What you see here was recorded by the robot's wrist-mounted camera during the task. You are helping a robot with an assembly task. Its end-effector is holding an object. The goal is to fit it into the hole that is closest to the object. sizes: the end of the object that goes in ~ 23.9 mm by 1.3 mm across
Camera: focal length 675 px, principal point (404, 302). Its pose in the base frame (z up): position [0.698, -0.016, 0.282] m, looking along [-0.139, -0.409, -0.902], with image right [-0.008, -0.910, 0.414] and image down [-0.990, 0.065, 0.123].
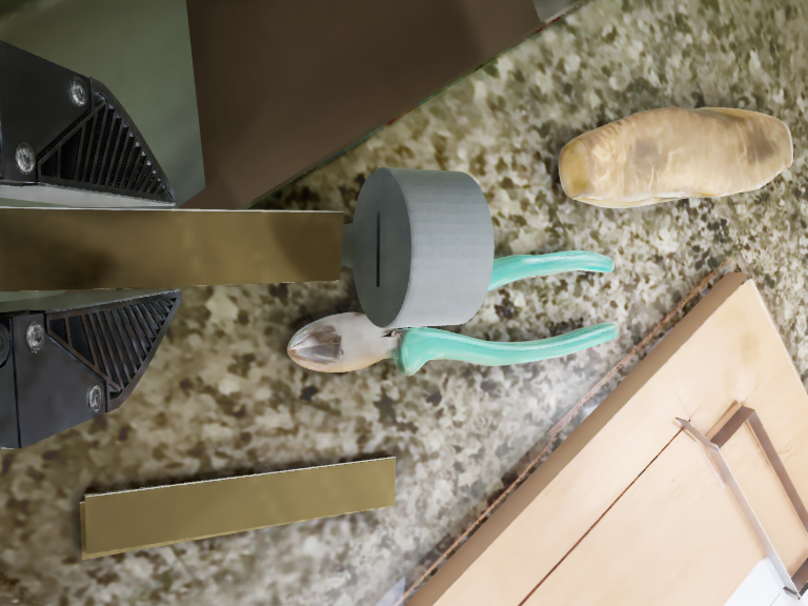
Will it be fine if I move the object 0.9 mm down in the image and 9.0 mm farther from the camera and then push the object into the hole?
No. That move goes the wrong way. Roll the object 12° counterclockwise, as seen from its tail end. Move the object 0.9 mm down in the image and 9.0 mm closer to the camera. Then guide it straight in.
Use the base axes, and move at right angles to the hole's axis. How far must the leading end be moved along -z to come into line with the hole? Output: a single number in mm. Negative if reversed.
-9.1
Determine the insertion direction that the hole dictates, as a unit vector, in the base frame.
[-0.03, -1.00, 0.00]
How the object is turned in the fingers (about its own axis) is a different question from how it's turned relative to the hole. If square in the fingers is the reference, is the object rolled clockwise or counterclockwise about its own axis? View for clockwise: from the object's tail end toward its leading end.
Clockwise
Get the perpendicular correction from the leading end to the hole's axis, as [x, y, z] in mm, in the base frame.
[-0.4, 0.0, 9.1]
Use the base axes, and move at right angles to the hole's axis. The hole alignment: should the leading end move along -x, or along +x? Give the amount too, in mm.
-x, 0.4 mm
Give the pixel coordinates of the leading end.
(341, 246)
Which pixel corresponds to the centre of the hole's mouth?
(378, 248)
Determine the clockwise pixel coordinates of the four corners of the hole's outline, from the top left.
(377, 210), (380, 210), (379, 287), (376, 286)
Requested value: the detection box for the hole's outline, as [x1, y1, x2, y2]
[376, 210, 380, 287]
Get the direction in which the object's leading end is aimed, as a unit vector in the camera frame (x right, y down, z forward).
[0.91, -0.04, 0.42]
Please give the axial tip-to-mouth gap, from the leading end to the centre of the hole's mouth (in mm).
9.5 mm
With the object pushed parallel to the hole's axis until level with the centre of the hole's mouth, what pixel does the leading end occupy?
(368, 246)
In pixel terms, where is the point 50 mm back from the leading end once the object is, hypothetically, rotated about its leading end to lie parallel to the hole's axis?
(185, 246)
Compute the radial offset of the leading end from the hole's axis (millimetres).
9.1 mm
